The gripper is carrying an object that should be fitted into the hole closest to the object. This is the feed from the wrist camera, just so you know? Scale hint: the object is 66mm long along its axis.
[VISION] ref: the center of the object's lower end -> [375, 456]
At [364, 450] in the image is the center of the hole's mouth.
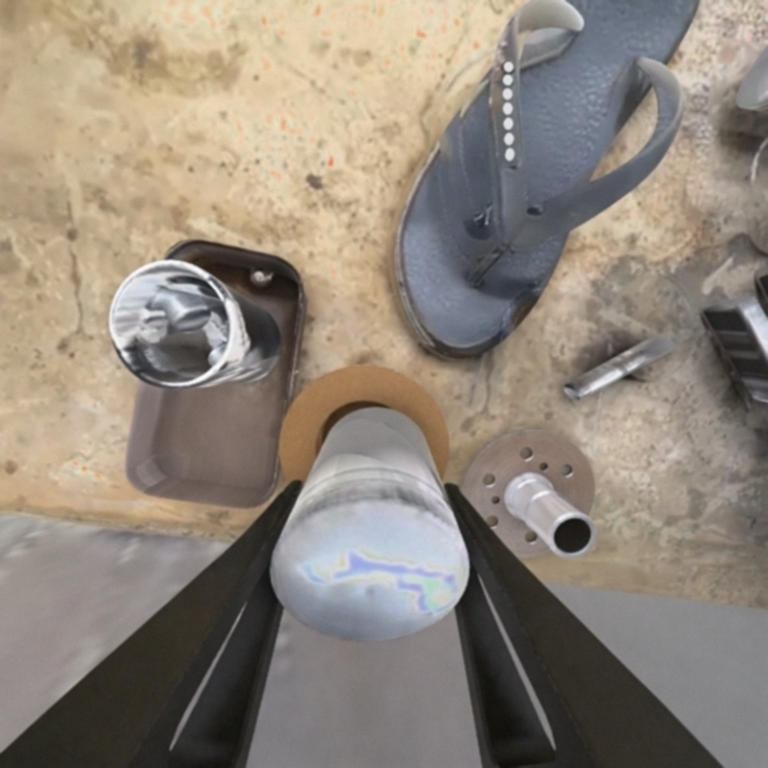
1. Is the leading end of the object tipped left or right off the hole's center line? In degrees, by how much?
left, 1°
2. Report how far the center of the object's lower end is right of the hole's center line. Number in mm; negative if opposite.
6.7
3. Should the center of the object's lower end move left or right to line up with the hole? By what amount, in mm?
left, 6.7 mm
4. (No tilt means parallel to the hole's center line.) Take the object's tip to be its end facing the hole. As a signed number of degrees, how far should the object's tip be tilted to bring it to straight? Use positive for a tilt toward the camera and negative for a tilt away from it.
-11°
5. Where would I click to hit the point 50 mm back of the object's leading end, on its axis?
[374, 544]
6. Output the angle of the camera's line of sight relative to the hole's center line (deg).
22°
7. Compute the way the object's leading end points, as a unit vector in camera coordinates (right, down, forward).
[-0.02, -0.30, 0.95]
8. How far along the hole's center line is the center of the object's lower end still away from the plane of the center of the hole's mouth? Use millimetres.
9.6 mm
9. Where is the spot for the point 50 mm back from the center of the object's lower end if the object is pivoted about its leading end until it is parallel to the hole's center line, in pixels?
[373, 519]
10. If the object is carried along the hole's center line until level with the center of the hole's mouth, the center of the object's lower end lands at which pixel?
[376, 449]
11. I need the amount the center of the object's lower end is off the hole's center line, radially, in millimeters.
6.8 mm
